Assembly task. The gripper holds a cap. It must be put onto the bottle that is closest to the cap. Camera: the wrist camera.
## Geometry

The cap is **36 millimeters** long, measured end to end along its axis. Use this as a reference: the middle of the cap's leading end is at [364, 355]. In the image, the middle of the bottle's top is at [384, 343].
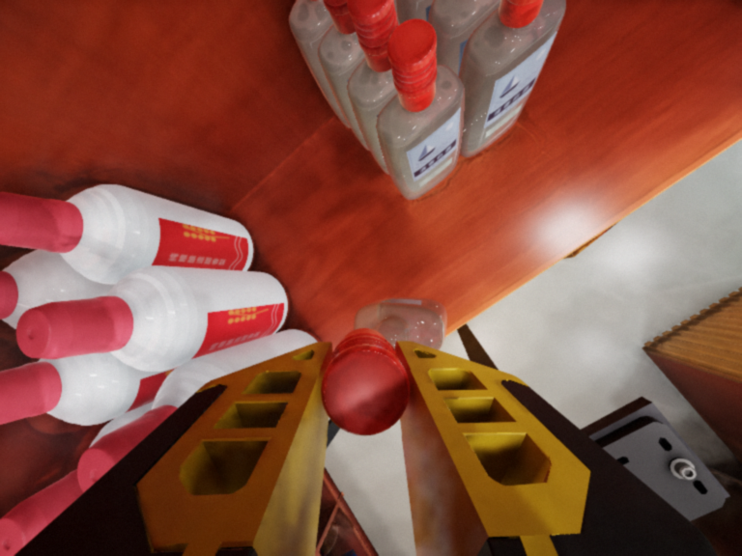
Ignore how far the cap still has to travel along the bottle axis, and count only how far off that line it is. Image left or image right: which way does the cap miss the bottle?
Image left

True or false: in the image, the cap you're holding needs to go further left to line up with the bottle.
False

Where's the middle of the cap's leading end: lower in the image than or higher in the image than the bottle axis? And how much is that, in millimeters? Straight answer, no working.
1.8 mm higher

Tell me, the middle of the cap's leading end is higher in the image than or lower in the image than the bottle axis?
higher

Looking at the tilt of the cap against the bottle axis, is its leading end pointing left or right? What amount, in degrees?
16° left
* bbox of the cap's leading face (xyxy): [336, 327, 391, 383]
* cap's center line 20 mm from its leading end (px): [364, 371]
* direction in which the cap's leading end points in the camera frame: [-0.03, 0.03, 1.00]
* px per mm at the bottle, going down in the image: 2.1
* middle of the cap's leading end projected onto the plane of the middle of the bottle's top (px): [380, 339]
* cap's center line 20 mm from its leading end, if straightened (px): [347, 371]
